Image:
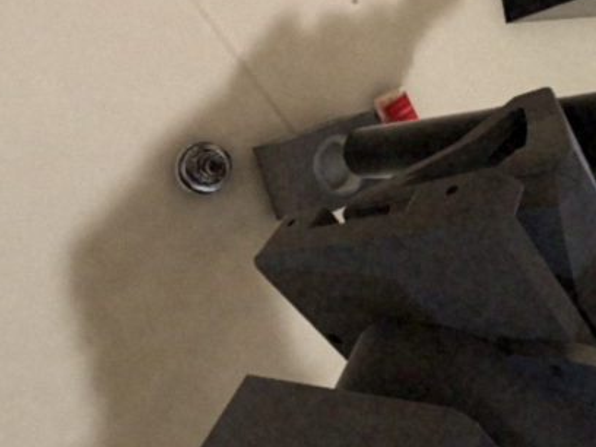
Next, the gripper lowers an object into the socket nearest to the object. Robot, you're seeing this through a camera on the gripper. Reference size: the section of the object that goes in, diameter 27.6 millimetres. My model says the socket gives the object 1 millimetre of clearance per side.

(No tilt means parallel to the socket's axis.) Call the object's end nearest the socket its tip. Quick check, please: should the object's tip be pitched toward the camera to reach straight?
No
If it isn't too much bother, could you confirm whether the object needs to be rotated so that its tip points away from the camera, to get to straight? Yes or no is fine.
Yes
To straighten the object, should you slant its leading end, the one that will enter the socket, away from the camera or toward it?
away
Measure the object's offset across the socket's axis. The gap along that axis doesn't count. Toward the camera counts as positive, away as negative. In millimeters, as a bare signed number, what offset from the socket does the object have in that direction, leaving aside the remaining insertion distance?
-12.5
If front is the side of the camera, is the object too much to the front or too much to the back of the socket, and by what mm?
Too much to the back, 12.5 mm.
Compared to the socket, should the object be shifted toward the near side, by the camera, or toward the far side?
Toward the near side, 12.5 mm.
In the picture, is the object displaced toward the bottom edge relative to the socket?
No
